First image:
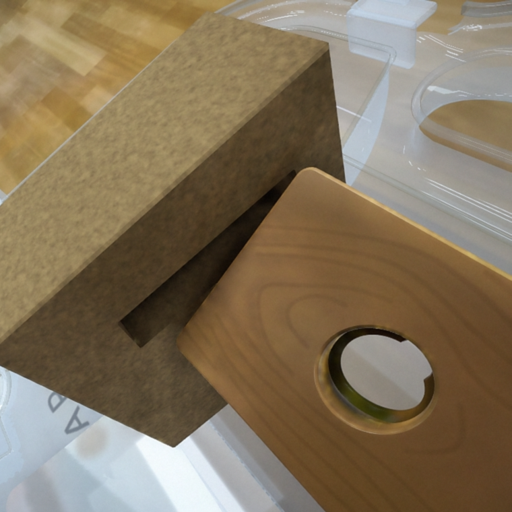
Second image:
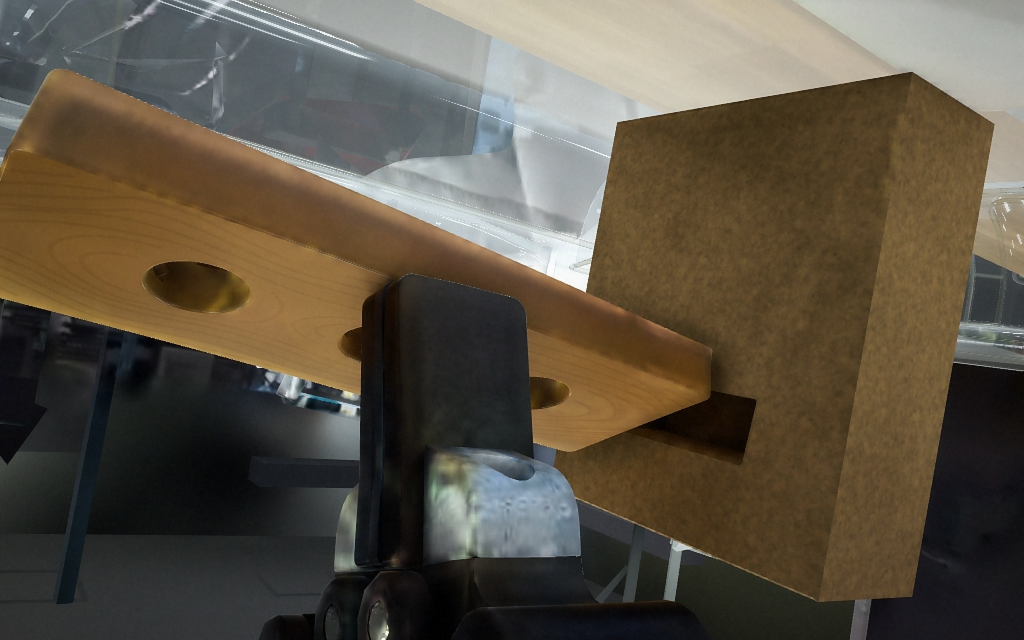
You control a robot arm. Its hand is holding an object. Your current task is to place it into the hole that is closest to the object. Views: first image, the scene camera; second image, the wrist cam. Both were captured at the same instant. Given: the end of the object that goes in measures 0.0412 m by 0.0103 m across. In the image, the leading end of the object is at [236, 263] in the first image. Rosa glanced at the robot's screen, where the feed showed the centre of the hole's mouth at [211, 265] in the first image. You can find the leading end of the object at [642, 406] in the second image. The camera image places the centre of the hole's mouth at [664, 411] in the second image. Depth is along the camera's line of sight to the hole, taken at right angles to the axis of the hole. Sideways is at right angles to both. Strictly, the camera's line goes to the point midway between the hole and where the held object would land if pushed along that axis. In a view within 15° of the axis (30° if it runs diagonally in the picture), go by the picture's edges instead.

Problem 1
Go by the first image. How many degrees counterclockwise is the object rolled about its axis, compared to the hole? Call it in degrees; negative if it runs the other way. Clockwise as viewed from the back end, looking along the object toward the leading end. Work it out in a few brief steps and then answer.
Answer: Across its leading end, its midline runs from [180, 340] to [305, 168]
Matched to the hole, that would run from [158, 336] to [316, 188]
So it's rolled about 28° counterclockwise
=> 28
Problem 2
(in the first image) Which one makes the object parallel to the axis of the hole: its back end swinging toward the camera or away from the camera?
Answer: toward
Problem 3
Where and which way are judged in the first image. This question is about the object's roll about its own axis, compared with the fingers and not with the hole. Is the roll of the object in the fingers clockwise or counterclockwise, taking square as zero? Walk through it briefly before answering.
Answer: Across its leading end, its midline runs from [180, 340] to [305, 168]
Square in the fingers, that would run from [175, 340] to [309, 171]
So it's rolled about 5° counterclockwise
=> counterclockwise
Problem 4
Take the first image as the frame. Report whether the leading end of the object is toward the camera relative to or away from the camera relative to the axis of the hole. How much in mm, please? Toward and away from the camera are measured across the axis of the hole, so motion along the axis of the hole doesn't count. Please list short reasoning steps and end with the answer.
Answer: The first image: leading end at [236, 263], hole at [211, 265]
The second image: leading end at [642, 406], hole at [664, 411]
Let g be the gap along the axis, d the offset away from the first image's camera, and s the offset downward in the first image
s ≈ -3.2 mm
In the first image it looks 3.0 mm out along the axis: 0.84 g + 0.54 d + 0.01 s = 3.0
In the second image it looks -0.5 mm across the axis (down is positive): -1.0 d - 0.1 s = -0.5
Solving: g = 3.1 mm, d = 0.8 mm
=> away, 0.8 mm
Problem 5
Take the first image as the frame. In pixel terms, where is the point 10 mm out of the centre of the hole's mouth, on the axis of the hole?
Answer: [247, 297]
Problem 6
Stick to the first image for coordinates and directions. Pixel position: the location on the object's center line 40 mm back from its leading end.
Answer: [459, 443]
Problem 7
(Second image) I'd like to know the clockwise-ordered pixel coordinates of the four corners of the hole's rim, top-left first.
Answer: [600, 367], [756, 399], [744, 467], [590, 421]
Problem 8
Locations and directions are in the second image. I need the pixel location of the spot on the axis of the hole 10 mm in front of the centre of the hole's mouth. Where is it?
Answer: [628, 406]
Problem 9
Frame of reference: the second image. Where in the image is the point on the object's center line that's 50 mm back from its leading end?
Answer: [432, 332]
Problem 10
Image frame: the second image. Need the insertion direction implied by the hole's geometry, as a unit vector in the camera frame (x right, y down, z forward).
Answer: [0.81, 0.16, 0.57]
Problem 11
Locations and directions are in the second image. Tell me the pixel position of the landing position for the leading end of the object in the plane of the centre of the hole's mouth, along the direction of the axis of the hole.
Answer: [653, 407]
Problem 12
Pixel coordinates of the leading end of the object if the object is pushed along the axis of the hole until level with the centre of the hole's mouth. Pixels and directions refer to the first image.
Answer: [225, 254]
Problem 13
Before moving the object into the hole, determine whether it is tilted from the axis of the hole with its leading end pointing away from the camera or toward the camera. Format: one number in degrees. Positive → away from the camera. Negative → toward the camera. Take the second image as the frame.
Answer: -2
